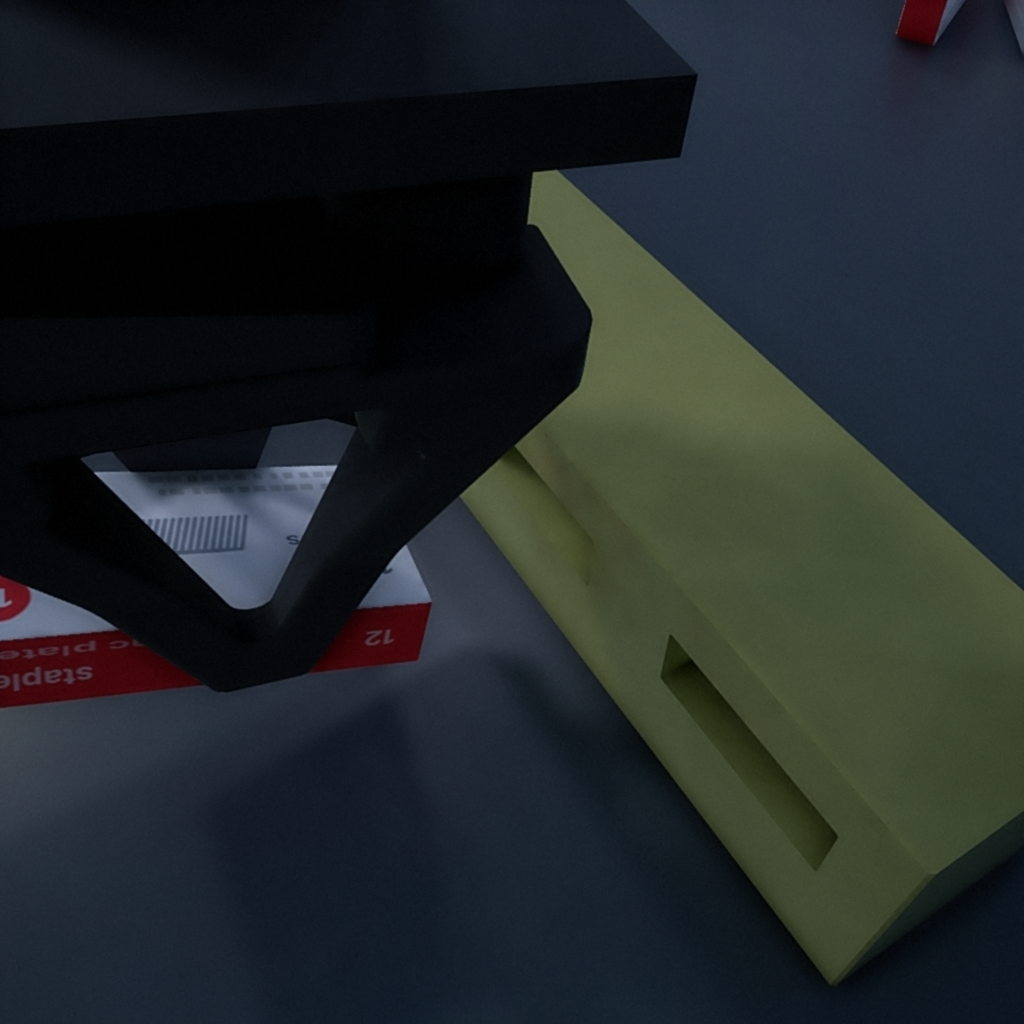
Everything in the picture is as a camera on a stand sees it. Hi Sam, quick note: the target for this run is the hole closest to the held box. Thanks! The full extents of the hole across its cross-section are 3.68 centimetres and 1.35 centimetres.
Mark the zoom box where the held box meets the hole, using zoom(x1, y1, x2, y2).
zoom(100, 170, 730, 800)
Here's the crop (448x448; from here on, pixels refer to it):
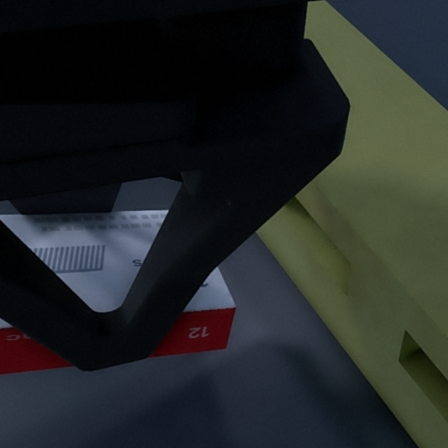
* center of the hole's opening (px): [307, 229]
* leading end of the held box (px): [208, 275]
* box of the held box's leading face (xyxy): [184, 208, 237, 350]
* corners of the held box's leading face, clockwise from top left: [192, 208], [237, 307], [226, 350], [184, 249]
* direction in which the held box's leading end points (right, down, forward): [0.91, -0.05, 0.42]
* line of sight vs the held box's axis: 71.6°
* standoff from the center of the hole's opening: 27.2 mm
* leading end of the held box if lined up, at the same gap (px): [208, 276]
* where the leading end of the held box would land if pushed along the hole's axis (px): [307, 228]
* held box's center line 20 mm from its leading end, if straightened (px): [129, 313]
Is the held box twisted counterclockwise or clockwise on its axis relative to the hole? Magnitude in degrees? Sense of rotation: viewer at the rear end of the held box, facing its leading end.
8.3° counterclockwise
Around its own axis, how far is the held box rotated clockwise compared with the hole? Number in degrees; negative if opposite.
-8.3
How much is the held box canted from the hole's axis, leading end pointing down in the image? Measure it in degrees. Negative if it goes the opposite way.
+20.6
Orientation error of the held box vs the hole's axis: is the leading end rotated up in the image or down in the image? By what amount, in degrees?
20.6° down
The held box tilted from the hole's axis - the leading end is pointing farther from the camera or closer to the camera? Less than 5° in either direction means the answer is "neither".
farther
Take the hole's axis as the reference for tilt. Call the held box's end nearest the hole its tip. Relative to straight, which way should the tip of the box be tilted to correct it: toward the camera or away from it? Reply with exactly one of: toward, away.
toward
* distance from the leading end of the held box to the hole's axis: 0.3 mm
